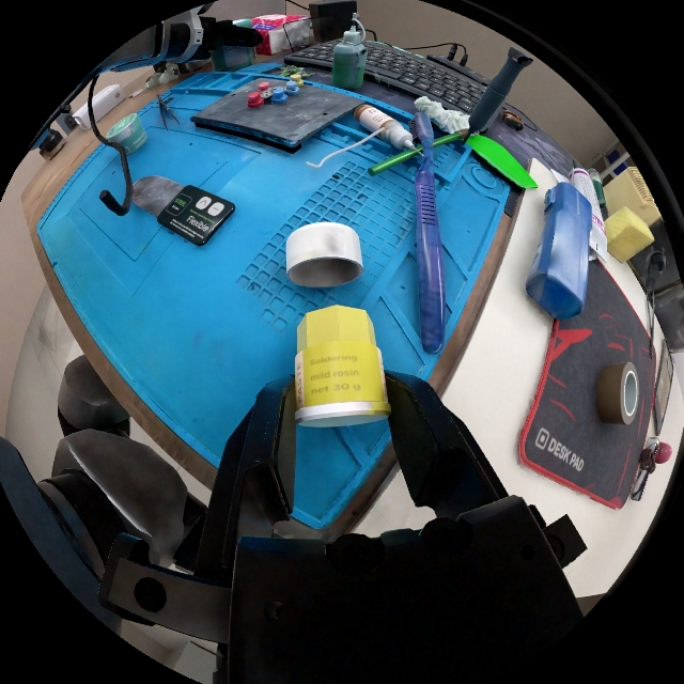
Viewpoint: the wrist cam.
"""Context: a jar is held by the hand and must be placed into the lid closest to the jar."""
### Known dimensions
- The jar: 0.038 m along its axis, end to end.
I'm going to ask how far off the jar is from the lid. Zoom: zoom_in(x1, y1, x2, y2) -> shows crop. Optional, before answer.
zoom_in(220, 220, 470, 470)
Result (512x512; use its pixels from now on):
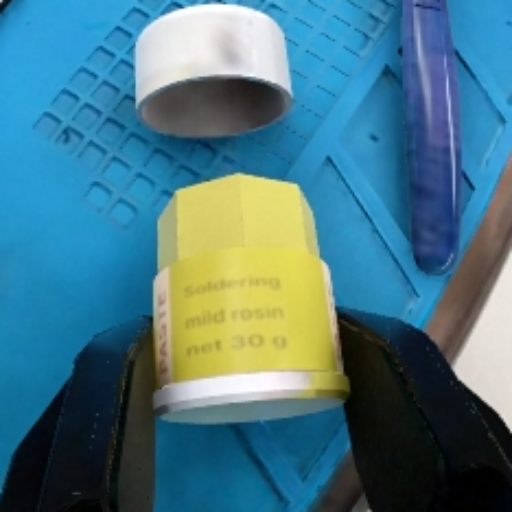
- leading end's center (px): (235, 215)
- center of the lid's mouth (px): (214, 110)
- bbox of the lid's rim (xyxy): [142, 77, 287, 136]
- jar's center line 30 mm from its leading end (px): (248, 367)
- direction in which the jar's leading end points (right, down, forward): [-0.09, -0.91, 0.41]
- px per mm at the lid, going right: 4.6
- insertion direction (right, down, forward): [-0.09, -0.99, 0.14]
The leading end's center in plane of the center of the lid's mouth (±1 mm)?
no
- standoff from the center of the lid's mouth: 25.2 mm
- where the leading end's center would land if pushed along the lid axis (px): (225, 98)
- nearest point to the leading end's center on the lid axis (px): (223, 222)
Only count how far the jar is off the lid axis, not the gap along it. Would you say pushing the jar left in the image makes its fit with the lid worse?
No
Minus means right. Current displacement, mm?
-2.6 mm
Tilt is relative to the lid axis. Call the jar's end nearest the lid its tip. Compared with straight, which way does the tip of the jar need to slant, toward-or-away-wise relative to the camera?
Toward the camera
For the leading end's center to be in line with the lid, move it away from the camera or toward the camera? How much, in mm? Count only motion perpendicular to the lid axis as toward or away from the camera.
away, 6.1 mm
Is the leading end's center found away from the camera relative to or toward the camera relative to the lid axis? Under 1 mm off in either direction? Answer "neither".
toward
